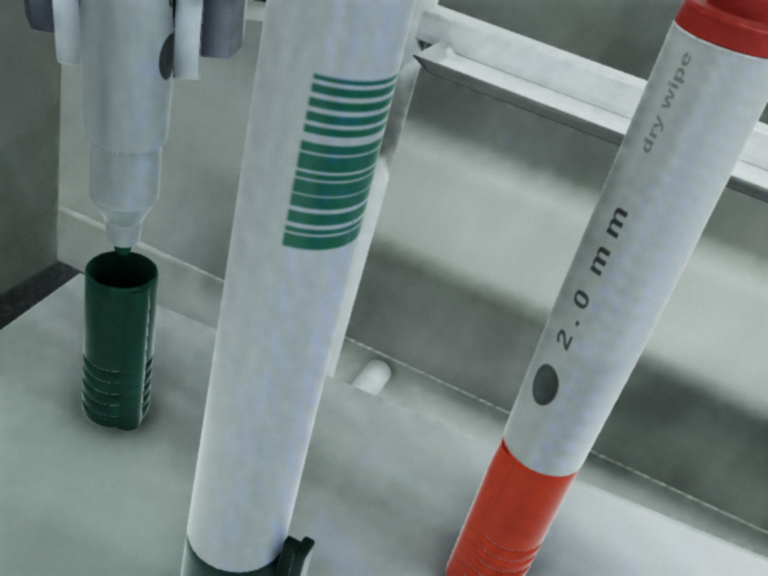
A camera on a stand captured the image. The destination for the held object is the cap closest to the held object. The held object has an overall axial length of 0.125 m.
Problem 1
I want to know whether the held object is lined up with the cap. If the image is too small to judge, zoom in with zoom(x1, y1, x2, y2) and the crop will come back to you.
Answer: zoom(10, 130, 220, 340)
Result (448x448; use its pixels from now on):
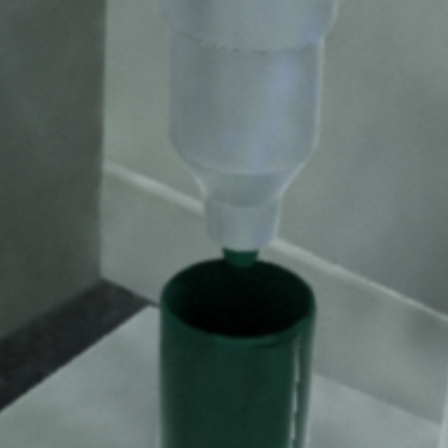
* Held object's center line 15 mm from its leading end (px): (244, 142)
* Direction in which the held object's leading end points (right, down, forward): [-0.22, 0.77, 0.60]
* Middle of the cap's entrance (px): (240, 298)
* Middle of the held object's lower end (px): (240, 263)
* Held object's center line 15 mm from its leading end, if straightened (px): (249, 138)
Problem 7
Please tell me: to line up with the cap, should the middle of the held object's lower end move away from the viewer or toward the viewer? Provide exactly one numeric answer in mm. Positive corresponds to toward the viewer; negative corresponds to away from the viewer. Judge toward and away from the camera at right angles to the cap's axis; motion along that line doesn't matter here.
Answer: -0.5
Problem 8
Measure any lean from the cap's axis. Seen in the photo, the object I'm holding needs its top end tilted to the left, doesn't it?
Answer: No
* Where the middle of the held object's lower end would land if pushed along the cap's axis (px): (237, 301)
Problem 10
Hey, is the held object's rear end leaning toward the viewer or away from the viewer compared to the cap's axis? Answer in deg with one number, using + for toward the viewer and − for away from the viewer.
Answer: 3
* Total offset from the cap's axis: 0.6 mm
